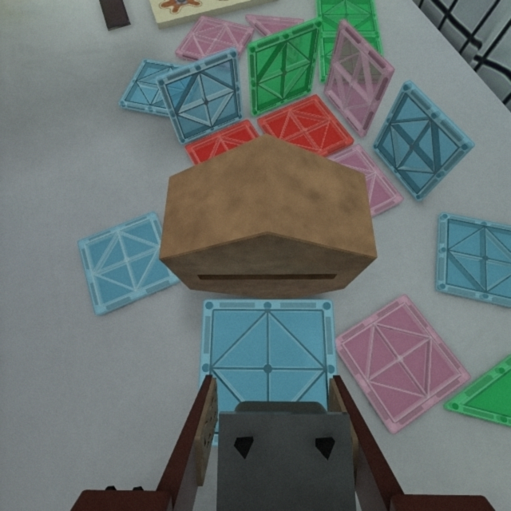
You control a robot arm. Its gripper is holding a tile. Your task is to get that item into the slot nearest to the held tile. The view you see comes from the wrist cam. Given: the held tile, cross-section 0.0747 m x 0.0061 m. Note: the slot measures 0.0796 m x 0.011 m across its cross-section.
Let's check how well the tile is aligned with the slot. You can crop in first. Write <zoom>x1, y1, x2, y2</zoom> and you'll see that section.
<zoom>120, 170, 410, 460</zoom>
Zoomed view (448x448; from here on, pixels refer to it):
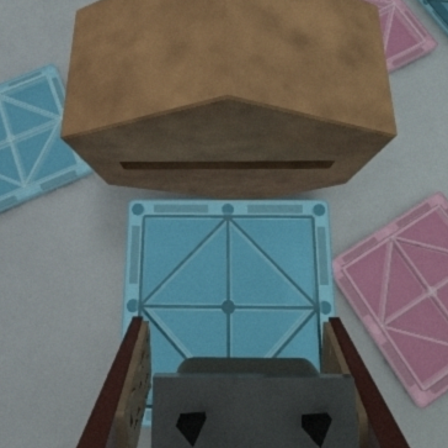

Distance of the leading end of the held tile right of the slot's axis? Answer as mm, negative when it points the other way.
0

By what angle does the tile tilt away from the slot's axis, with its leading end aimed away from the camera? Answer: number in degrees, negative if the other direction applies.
-4.8

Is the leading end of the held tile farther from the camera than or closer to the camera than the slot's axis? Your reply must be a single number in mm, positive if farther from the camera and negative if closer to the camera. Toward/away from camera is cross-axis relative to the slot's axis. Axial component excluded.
5

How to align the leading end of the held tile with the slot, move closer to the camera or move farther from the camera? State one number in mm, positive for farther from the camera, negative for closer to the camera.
-5
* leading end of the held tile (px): (227, 200)
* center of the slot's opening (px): (226, 165)
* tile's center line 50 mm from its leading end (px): (228, 344)
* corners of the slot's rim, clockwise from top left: (118, 161), (335, 160), (329, 168), (124, 169)
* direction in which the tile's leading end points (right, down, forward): [0.01, -0.96, 0.27]
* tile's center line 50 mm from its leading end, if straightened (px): (229, 346)
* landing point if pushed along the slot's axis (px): (227, 169)
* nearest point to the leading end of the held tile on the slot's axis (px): (226, 197)
